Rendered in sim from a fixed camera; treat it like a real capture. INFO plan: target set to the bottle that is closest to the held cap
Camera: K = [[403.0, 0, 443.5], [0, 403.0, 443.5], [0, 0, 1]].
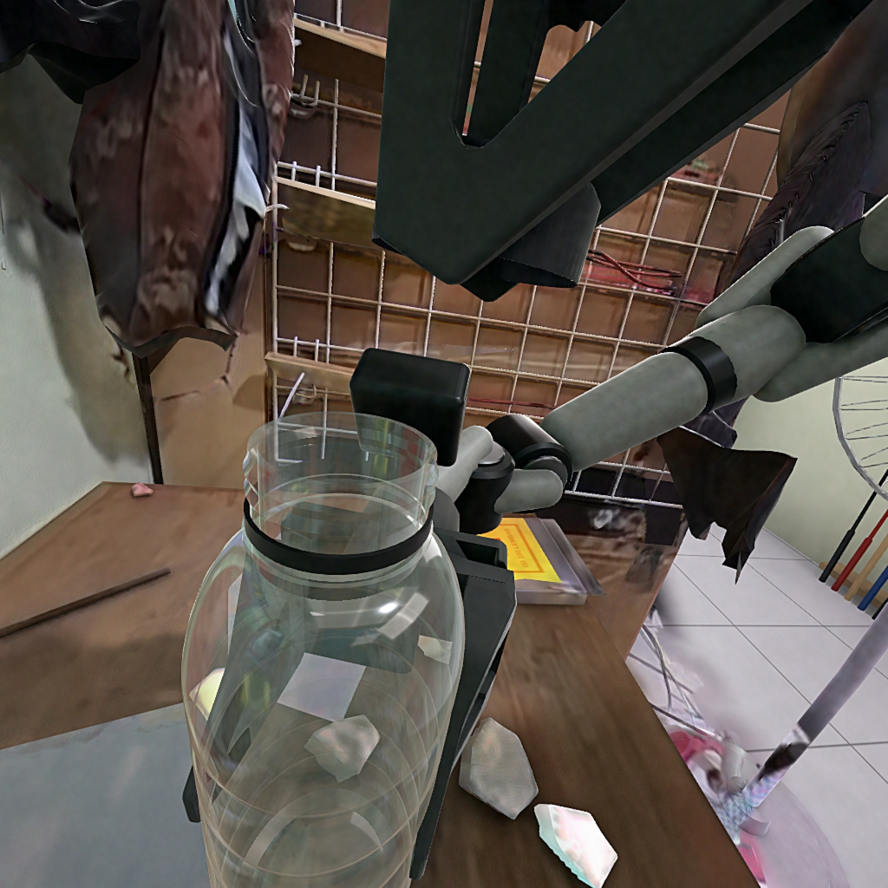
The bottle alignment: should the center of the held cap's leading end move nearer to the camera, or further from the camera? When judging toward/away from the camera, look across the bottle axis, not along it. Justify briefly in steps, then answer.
Bottom at [474, 265], bottle at [347, 442]
Gap along the axis ≈ 36.2 mm
Pushed straight on, it lands at [445, 441]
Its miss has a component of 12.1 px further from the camera
Scale that way ≈ 1.84 px/mm
Offset = 12.1 / 1.84 = 6.6 mm
So: Nearer
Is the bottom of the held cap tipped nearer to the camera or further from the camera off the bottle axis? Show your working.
If it were straight, the held cap would be seen about 92° from end-on
It's seen about 95° from end-on
Its top leans 95 - 92 = 3° further from the camera, so its bottom points nearer to the camera
So: Nearer
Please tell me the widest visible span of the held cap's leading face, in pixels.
212
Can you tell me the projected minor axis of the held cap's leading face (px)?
22
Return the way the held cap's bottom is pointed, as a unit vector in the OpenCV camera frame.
[-0.20, 0.92, 0.32]
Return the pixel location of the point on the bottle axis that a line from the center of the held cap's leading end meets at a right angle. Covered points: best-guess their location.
[361, 244]
